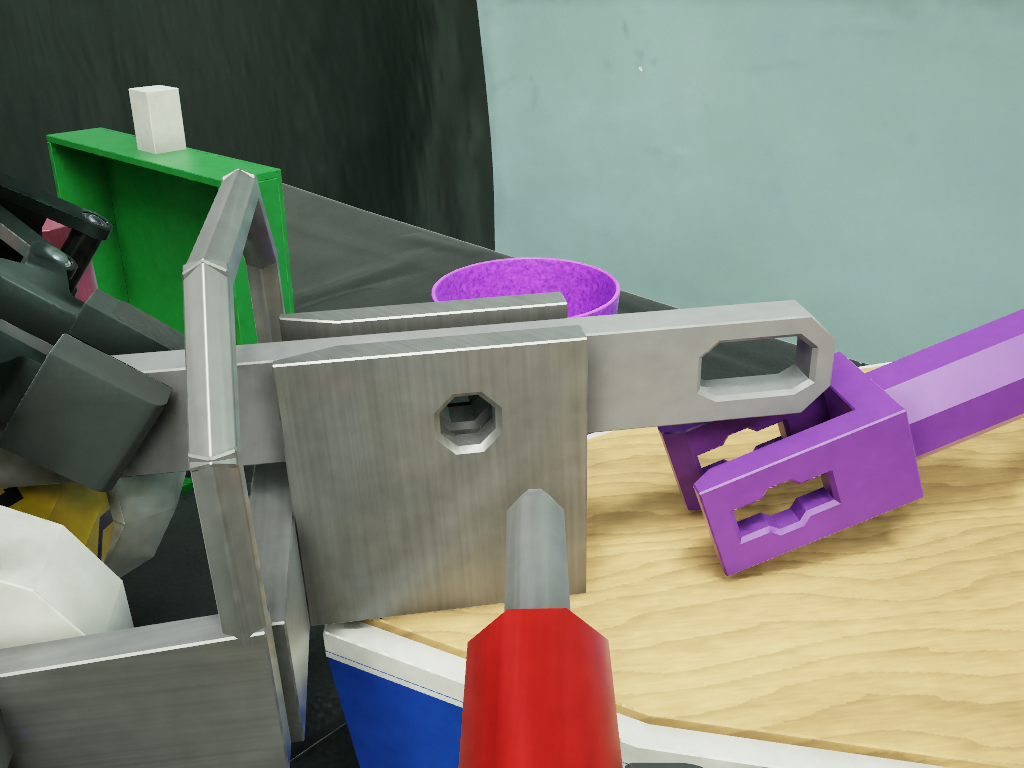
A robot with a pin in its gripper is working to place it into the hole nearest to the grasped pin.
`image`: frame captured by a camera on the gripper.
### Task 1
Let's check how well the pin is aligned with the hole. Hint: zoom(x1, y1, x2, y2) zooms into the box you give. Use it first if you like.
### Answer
zoom(370, 390, 650, 670)
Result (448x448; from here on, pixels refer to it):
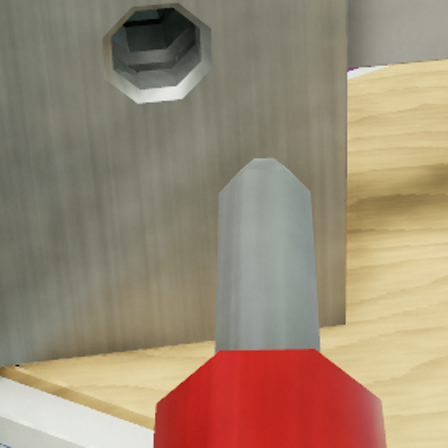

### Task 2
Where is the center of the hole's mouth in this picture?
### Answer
x=158, y=53

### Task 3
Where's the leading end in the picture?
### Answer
x=264, y=176

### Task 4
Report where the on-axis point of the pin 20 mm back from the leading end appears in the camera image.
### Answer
x=267, y=316

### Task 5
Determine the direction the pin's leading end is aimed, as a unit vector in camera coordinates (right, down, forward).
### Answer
[0.01, -0.45, 0.89]

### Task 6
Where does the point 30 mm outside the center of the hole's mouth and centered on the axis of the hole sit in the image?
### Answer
x=196, y=216

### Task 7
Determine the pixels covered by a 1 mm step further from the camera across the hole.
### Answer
8.6

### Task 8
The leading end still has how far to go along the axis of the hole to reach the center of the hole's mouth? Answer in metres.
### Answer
0.023 m

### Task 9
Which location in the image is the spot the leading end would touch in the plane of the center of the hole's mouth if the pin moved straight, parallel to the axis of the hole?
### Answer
x=227, y=58

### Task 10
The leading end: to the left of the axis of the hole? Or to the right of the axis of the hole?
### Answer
Right

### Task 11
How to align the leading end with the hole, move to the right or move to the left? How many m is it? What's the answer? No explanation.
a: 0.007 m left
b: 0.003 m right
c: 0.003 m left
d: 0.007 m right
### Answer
a

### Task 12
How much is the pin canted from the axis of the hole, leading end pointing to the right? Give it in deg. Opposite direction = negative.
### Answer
9

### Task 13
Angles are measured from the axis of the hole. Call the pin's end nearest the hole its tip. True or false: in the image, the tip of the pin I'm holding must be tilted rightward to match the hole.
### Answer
False

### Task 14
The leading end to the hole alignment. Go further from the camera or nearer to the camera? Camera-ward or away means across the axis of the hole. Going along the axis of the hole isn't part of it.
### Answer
Nearer

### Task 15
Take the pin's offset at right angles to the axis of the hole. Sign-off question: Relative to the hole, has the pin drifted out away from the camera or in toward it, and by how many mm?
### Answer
Out away from the camera, 3 mm
